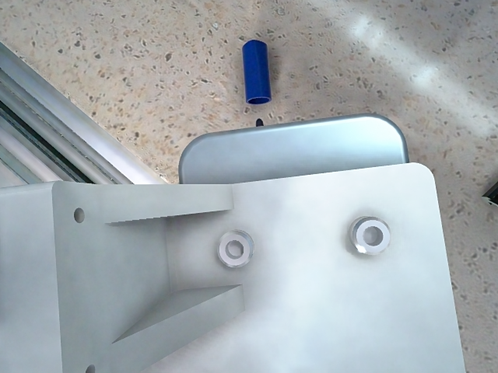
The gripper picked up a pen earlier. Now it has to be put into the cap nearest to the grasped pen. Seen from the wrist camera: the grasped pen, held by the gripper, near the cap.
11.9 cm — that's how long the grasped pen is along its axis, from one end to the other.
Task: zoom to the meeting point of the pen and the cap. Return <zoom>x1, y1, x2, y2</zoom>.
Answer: <zoom>220, 60, 320, 160</zoom>
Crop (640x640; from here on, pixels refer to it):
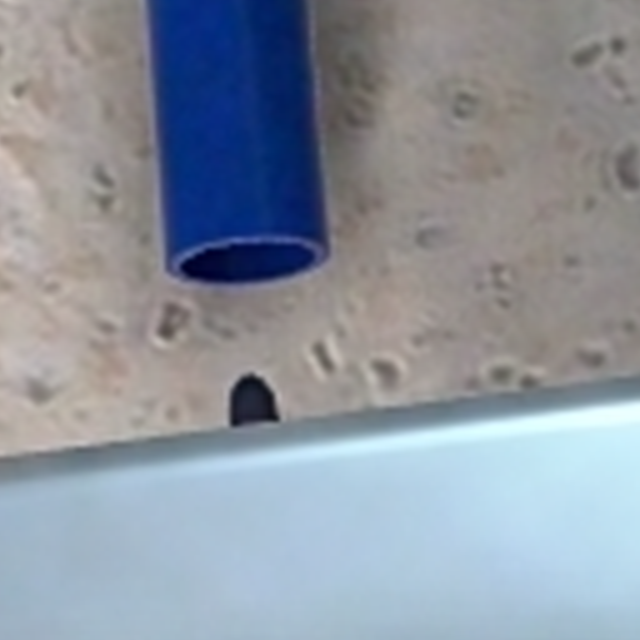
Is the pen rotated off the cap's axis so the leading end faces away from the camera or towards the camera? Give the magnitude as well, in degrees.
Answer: away, 2°
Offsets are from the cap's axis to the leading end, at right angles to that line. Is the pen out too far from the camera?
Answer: No
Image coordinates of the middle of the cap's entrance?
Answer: [247, 262]
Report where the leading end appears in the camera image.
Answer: [249, 374]
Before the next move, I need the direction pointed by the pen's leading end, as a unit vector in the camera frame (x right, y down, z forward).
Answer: [-0.09, -0.99, 0.04]
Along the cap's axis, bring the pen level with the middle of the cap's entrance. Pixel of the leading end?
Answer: [238, 236]
